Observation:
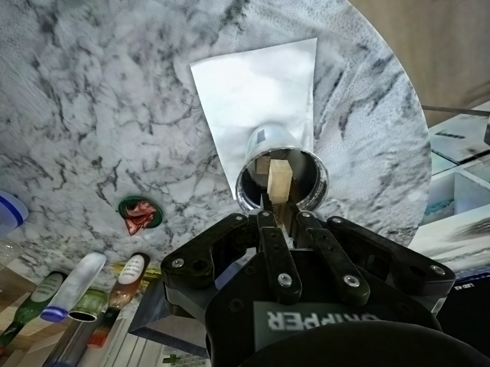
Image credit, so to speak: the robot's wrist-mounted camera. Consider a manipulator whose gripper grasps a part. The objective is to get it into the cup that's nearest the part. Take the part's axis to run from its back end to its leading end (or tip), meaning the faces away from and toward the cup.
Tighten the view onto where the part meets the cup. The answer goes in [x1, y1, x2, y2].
[200, 100, 370, 270]
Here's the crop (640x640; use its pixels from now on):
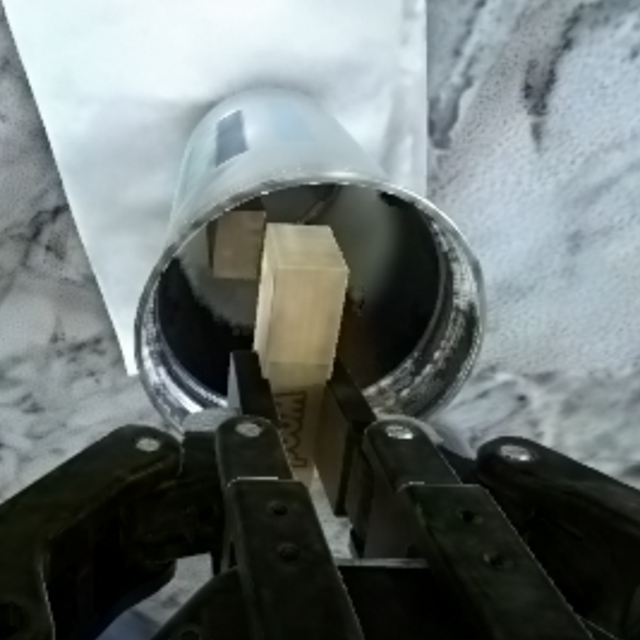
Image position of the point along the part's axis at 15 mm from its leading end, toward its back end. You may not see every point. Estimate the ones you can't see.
[286, 393]
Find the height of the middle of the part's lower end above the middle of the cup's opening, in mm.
10.9
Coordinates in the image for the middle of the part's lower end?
[280, 360]
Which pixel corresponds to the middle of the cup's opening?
[308, 344]
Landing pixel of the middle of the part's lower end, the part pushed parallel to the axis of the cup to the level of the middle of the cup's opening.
[276, 334]
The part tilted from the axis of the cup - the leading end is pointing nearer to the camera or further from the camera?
Further
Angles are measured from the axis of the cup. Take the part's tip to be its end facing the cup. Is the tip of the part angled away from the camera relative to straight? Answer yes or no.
yes
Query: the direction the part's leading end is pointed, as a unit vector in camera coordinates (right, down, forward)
[0.04, -0.47, 0.88]
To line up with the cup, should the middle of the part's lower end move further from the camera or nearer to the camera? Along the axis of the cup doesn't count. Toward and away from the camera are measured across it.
Further
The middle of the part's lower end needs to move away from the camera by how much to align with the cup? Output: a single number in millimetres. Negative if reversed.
5.4
